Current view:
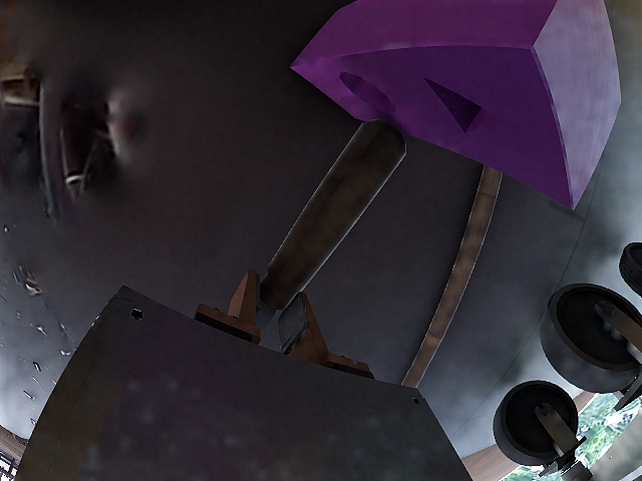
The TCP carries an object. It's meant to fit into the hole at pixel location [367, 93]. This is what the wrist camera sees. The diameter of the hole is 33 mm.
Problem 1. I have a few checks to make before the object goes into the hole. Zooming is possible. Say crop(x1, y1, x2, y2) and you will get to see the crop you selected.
crop(250, 0, 560, 310)
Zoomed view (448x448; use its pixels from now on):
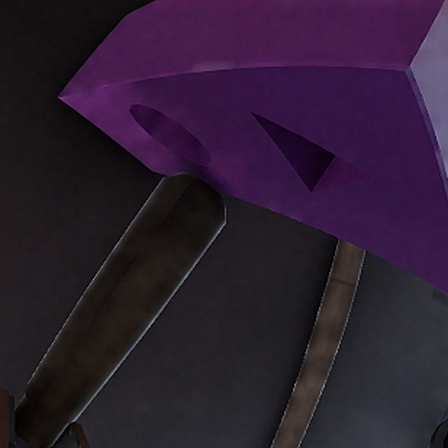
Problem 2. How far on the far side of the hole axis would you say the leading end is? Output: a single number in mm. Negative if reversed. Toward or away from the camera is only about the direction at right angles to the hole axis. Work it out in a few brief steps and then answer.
Leading end at [203, 187], hole at [170, 135]
Gap along the axis ≈ 3.7 mm
Pushed straight in, it lands at [208, 180]
Its miss has a component of 13.9 px away from the camera
Scale that way ≈ 0.71 px/mm
Offset = 13.9 / 0.71 = 19.6 mm
=> +19.6
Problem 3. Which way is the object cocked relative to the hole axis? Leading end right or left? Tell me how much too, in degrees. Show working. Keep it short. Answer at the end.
Leading end at [203, 187]
50 mm back along its center line: [126, 294]
If it were straight, that would be at [125, 293]
The difference has a component of 1.7 px right
At about 2.64 px/mm, that's 1.7 / 2.64 = 0.6 mm
Its back end leans asin(0.6 / 50) = 1° that way, so its leading end points left
=> 1° left
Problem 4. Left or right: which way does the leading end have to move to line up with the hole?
Left
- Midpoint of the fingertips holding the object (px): [27, 430]
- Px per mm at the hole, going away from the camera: 0.8
